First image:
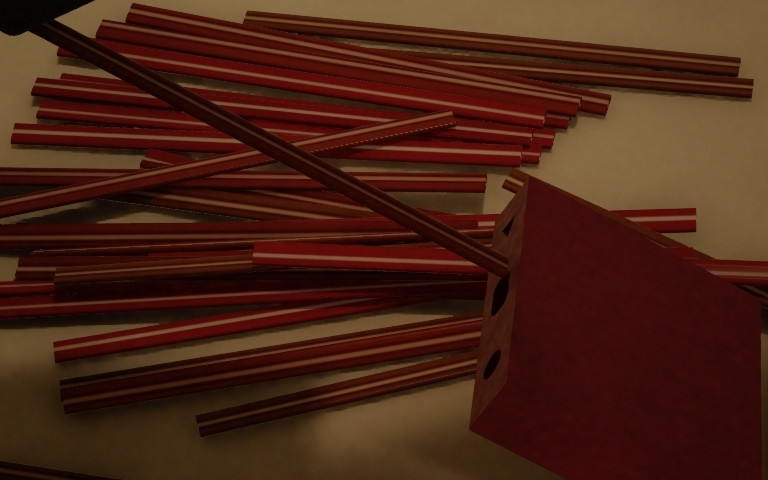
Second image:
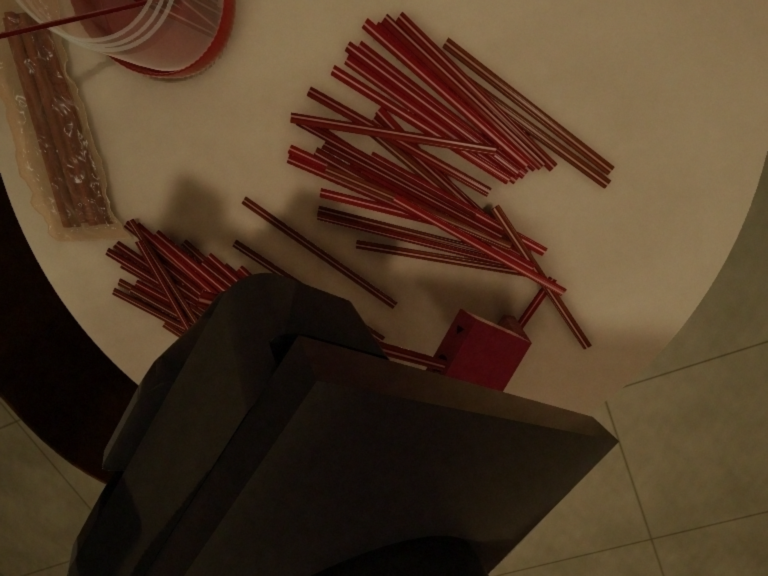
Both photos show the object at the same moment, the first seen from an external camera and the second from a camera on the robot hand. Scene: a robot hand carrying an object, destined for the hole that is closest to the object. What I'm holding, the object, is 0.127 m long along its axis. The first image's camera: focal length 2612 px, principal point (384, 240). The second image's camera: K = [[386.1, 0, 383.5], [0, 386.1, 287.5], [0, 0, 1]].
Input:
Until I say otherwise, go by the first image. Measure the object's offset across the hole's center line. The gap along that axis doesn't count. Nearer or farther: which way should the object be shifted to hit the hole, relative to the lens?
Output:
Farther
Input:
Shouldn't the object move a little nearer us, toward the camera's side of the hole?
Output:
No
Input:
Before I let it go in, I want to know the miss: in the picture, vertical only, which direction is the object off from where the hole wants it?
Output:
Up
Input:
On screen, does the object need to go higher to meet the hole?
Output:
No
